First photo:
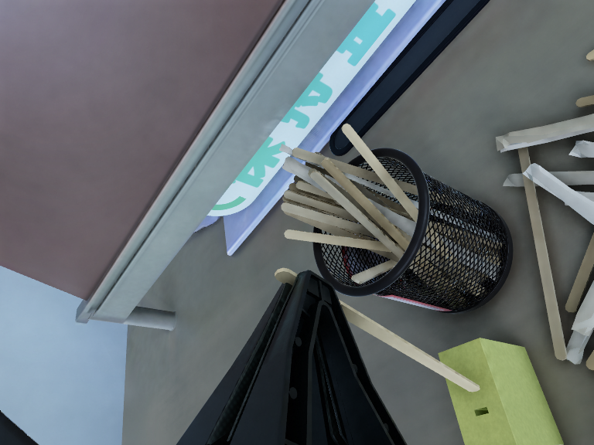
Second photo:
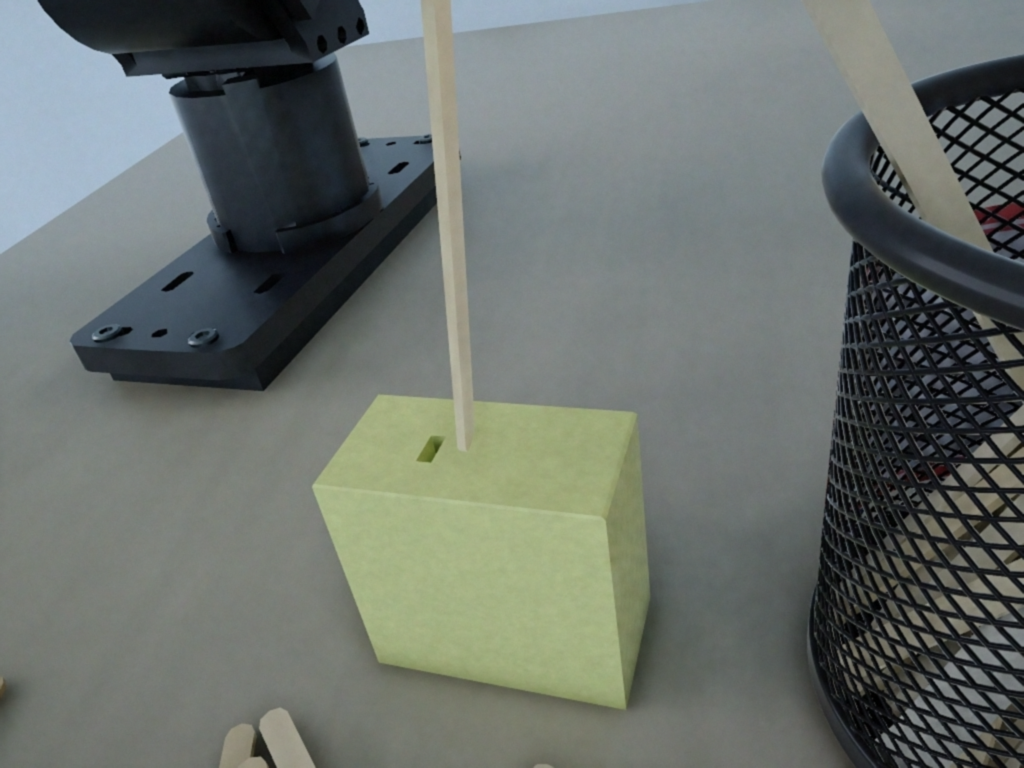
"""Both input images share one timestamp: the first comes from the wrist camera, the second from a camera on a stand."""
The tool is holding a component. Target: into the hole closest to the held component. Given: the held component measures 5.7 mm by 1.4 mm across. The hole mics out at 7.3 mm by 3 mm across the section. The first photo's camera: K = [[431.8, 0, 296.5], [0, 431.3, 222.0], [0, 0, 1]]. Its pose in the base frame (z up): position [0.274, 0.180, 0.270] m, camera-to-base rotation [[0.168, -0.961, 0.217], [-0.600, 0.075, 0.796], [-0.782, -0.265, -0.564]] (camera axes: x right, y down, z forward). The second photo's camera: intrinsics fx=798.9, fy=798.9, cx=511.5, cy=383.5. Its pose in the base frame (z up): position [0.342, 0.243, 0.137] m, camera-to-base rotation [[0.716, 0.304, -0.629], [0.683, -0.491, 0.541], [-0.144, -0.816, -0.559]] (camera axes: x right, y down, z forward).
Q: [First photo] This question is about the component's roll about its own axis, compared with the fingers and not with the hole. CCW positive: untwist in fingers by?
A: -5°
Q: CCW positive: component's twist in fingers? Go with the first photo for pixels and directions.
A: +5°
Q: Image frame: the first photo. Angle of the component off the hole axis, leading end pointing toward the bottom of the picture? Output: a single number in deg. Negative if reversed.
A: 13
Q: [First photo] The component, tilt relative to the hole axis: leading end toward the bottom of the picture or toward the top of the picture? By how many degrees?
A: Down, 13°
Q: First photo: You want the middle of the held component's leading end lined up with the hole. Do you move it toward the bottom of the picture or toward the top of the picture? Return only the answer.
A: Down
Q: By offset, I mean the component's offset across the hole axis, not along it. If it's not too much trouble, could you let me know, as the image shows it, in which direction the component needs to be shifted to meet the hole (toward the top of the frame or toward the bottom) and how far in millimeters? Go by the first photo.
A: Toward the bottom of the frame, 10 mm
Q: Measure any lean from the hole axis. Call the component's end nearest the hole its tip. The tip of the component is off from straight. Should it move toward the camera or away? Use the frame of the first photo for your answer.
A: toward
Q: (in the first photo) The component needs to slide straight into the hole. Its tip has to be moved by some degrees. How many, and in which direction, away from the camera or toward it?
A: 5 degrees, toward the camera.
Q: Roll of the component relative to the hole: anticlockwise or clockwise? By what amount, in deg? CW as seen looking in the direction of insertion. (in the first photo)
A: Anticlockwise, 4°
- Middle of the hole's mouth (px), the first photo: [481, 411]
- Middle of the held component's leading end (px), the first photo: [476, 389]
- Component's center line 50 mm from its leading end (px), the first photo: [423, 358]
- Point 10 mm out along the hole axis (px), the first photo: [470, 411]
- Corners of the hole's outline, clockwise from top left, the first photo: [474, 410], [486, 406], [488, 413], [476, 416]
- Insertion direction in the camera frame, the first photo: [0.78, 0.26, 0.56]
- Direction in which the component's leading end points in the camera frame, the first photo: [0.69, 0.49, 0.53]
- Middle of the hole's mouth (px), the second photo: [431, 448]
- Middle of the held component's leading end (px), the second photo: [466, 444]
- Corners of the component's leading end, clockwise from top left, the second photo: [466, 433], [474, 434], [467, 456], [458, 454]
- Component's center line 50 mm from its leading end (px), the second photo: [448, 181]
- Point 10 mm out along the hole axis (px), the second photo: [419, 403]
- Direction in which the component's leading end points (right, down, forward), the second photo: [0.00, 0.70, 0.72]
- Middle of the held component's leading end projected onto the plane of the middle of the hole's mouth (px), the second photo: [472, 468]
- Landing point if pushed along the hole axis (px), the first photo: [481, 390]
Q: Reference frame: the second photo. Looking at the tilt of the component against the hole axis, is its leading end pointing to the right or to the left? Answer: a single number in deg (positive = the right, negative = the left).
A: -5
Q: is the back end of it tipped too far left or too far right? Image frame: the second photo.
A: right
